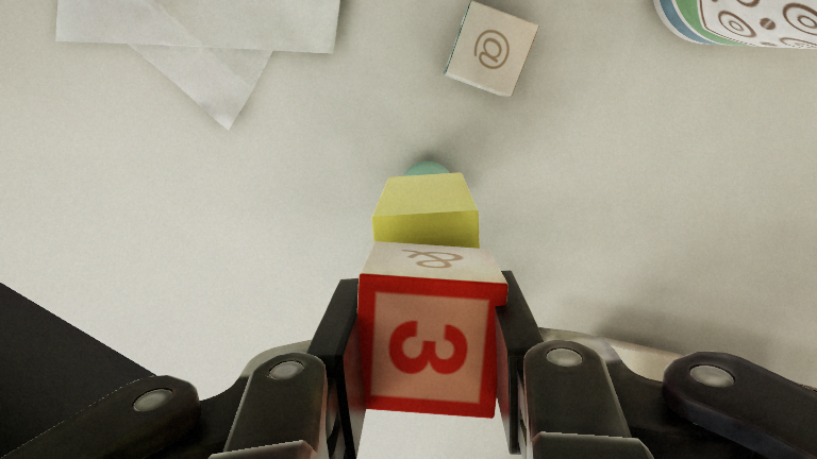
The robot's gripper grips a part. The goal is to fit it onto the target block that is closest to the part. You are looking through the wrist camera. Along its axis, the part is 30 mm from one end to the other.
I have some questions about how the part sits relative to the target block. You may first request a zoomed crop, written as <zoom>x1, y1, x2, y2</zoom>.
<zoom>300, 120, 590, 410</zoom>
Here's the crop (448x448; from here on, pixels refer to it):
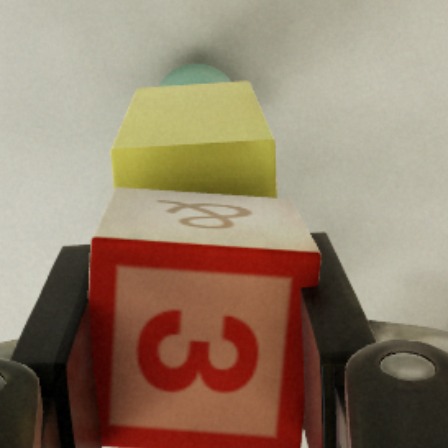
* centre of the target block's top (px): (197, 222)
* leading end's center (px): (196, 277)
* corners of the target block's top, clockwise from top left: (108, 148), (276, 138), (281, 292), (123, 300)
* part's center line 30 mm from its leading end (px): (198, 352)
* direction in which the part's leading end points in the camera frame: [0.03, -0.19, 0.98]
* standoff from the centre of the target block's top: 6.1 mm
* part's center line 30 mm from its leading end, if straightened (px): (197, 370)
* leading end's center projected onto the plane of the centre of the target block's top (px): (196, 263)

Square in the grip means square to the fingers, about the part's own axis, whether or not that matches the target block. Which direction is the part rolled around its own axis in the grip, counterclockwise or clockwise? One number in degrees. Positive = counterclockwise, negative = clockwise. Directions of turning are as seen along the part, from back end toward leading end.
-8

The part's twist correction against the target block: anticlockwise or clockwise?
The twist correction is anticlockwise.

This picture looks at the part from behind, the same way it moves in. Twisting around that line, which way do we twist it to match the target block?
Counterclockwise.

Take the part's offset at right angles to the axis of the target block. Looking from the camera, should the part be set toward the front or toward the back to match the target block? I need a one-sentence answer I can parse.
It should be set toward the front.

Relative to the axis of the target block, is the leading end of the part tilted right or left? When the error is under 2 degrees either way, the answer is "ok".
ok

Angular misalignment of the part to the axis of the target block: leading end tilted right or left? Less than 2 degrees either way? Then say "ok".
ok

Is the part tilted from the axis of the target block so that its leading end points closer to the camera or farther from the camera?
farther

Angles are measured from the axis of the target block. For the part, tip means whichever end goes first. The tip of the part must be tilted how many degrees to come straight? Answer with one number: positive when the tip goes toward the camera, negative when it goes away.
+5°
